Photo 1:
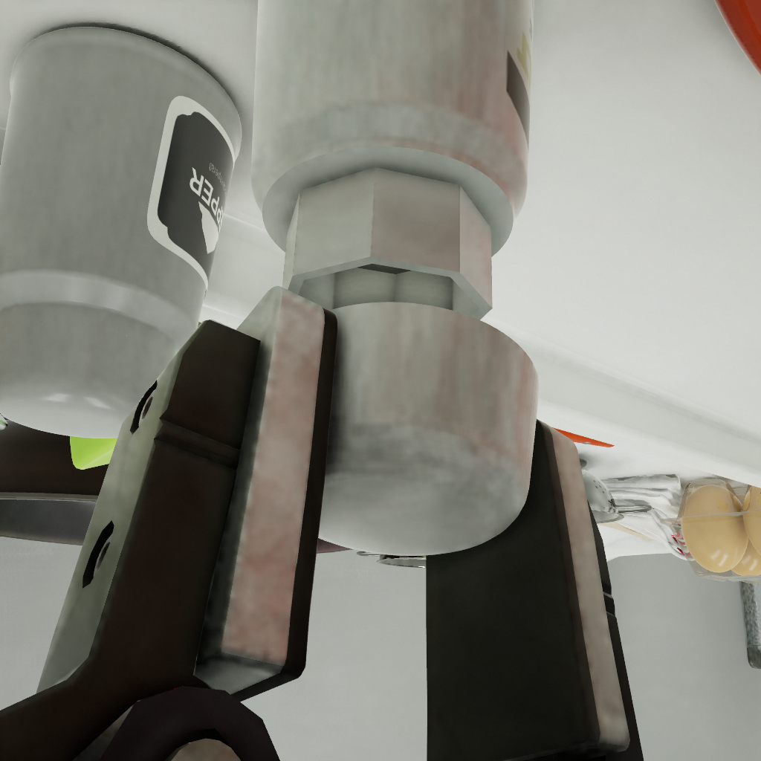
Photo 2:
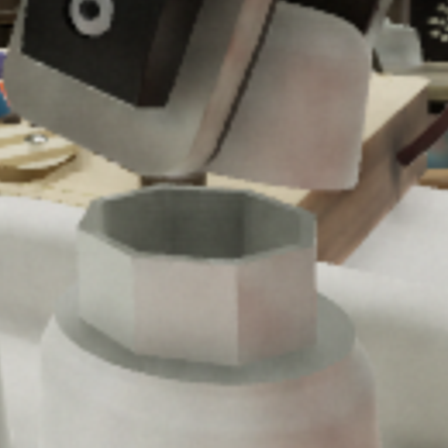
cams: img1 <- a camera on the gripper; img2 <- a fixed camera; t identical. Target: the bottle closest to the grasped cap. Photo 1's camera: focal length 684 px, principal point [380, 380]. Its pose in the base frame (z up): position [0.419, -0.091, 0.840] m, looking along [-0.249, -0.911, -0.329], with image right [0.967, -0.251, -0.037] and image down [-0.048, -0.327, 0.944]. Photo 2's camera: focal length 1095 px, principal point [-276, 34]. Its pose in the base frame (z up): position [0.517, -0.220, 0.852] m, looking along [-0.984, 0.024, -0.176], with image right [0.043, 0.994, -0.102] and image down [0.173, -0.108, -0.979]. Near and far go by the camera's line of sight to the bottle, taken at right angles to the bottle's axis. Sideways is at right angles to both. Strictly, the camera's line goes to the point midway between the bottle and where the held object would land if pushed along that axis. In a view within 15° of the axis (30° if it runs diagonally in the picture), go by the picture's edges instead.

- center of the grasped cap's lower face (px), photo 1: [401, 391]
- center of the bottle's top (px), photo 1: [384, 309]
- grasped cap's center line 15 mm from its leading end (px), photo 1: [391, 507]
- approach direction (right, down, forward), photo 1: [0.04, -0.94, 0.33]
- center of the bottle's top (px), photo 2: [194, 220]
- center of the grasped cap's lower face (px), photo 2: [195, 139]
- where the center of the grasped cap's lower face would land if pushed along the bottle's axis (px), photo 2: [197, 228]
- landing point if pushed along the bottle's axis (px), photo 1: [403, 311]
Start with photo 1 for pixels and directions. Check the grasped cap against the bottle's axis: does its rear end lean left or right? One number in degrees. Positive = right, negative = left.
-3
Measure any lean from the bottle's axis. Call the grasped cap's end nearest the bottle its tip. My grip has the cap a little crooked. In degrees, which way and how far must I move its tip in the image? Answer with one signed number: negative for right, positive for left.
3°
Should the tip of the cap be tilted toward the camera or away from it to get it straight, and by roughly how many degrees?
Toward the camera, 15°
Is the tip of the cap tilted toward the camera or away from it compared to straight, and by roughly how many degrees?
Away from the camera, 15°
